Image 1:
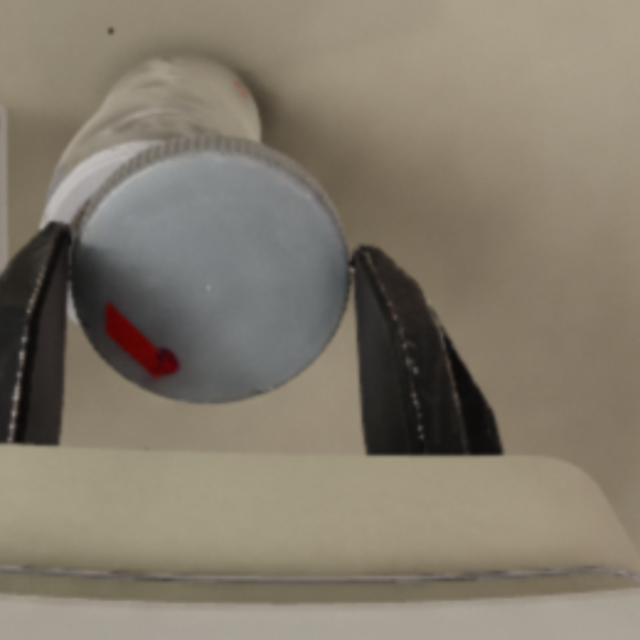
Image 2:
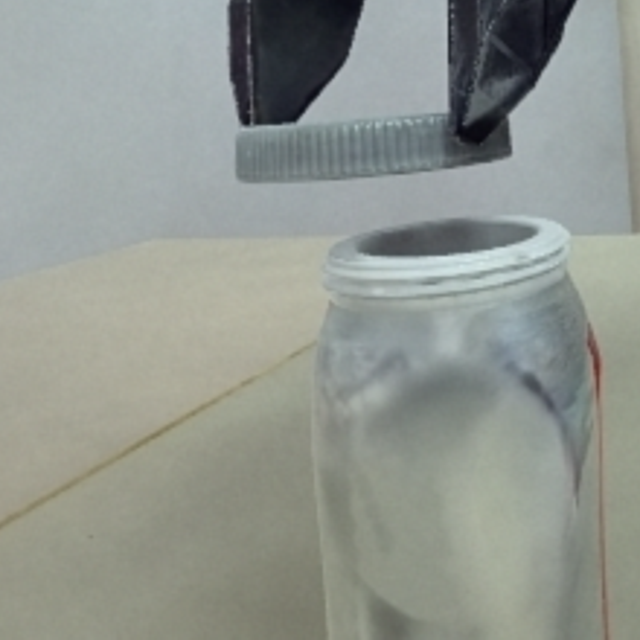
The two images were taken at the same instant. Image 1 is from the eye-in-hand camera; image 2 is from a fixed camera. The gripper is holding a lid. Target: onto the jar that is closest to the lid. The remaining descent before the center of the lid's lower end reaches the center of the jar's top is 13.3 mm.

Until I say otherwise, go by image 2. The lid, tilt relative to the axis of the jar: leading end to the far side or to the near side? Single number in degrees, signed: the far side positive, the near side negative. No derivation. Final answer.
-1
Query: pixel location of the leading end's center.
(380, 167)
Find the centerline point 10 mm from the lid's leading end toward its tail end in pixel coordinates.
(377, 115)
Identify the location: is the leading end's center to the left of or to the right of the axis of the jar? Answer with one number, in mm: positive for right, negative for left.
-12.1
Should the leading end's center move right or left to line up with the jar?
Right
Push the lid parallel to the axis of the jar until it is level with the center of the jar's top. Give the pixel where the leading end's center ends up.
(384, 237)
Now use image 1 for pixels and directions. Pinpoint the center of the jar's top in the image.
(148, 257)
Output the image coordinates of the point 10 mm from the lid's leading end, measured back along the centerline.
(210, 289)
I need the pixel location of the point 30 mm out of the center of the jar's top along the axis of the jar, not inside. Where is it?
(132, 322)
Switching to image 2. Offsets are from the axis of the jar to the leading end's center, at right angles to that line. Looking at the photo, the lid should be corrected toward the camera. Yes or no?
Yes
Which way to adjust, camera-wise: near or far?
Near.
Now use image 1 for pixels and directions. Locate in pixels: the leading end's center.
(210, 266)
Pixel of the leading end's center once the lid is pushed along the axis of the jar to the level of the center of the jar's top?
(212, 241)
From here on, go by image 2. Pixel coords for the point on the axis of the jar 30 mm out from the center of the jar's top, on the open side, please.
(440, 76)
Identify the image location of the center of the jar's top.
(449, 235)
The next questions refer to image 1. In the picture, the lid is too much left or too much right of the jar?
Too much right
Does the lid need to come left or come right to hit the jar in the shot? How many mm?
Left, 12.2 mm
